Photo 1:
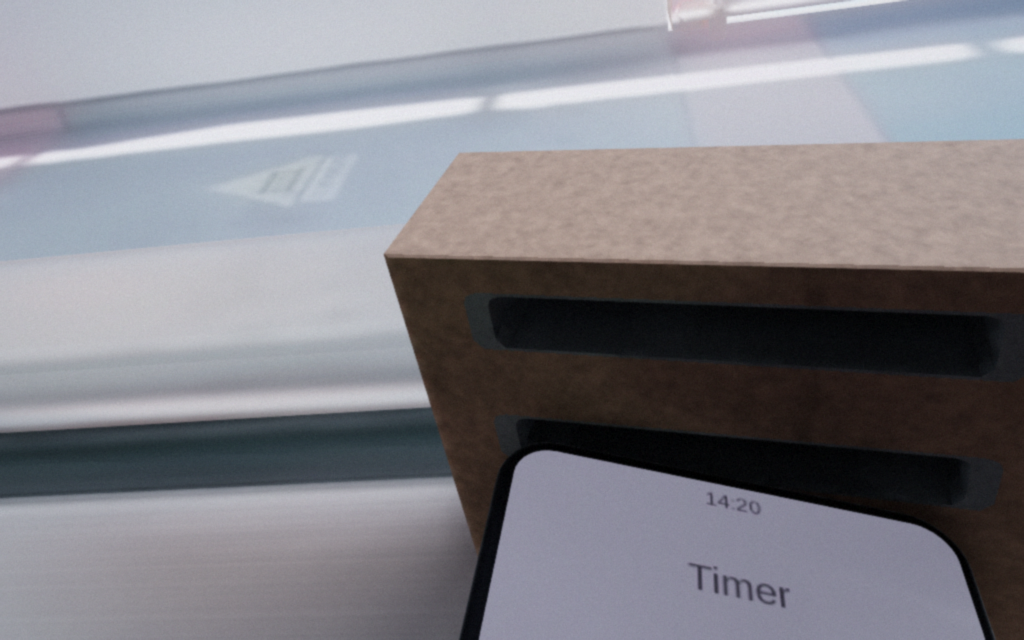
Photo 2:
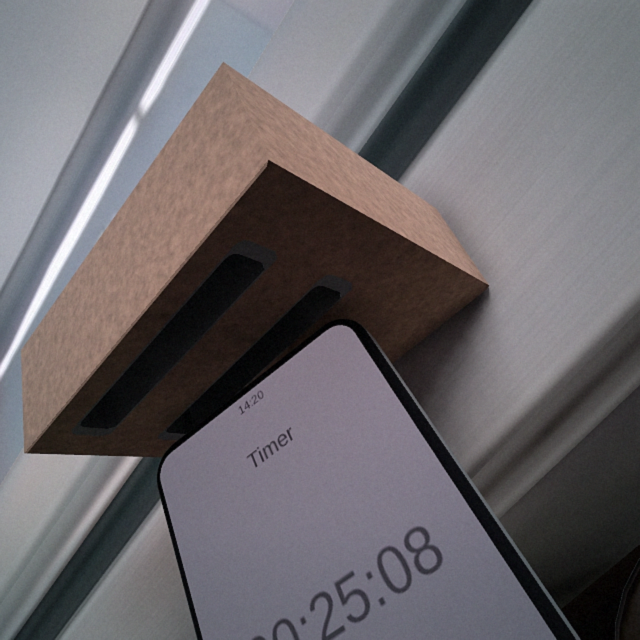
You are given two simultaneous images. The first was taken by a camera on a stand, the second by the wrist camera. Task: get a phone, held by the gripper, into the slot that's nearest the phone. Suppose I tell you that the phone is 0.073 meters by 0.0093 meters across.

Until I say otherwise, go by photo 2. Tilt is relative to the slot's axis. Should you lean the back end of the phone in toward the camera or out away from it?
away
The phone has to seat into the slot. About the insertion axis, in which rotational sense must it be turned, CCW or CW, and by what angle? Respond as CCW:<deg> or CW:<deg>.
CCW:17
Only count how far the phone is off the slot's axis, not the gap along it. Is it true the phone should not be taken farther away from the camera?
No
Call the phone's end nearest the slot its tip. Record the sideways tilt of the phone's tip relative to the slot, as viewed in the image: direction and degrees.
Left, 5°
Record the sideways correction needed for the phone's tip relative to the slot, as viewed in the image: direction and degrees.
Right, 5°
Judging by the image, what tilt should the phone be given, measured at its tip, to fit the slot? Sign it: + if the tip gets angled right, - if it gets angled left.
5°
